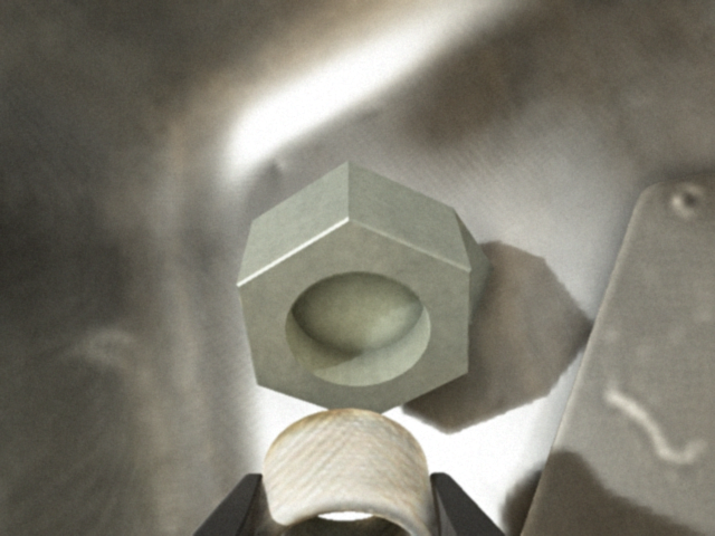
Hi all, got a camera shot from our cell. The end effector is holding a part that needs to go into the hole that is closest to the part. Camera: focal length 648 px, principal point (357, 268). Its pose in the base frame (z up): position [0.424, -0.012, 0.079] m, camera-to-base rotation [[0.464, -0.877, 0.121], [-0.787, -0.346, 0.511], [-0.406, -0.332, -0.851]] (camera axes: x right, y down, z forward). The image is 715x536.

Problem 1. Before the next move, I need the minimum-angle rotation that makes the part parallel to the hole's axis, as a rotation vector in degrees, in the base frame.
[2, -4, -2]
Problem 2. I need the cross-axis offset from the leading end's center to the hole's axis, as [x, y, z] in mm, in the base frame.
[3.5, -2.1, 1.3]
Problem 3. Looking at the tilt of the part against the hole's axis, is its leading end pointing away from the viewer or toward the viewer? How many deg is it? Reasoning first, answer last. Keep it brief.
If it were straight, the part would be seen about 50° from end-on
It's seen about 45° from end-on
Its tail end leans 50 - 45 = 5° toward the viewer, so its leading end points away from the viewer
Answer: Away, 5°
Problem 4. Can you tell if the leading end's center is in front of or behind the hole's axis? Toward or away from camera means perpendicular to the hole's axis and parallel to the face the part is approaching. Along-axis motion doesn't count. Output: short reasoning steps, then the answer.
Leading end at (345, 471), hole at (357, 332)
Gap along the axis ≈ 35.8 mm
Pushed straight in, it lands at (345, 343)
Its miss has a component of 11.4 px away from the viewer
Scale that way ≈ 3.5 px/mm
Offset = 11.4 / 3.5 = 3.3 mm
Answer: Behind
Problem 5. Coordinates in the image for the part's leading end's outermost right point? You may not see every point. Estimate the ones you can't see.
(427, 470)
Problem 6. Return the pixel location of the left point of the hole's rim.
(285, 333)
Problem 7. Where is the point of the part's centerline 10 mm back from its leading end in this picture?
(345, 516)
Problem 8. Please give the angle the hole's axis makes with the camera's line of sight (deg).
38°
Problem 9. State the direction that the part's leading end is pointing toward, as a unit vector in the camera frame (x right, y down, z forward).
[-0.02, -0.46, 0.89]
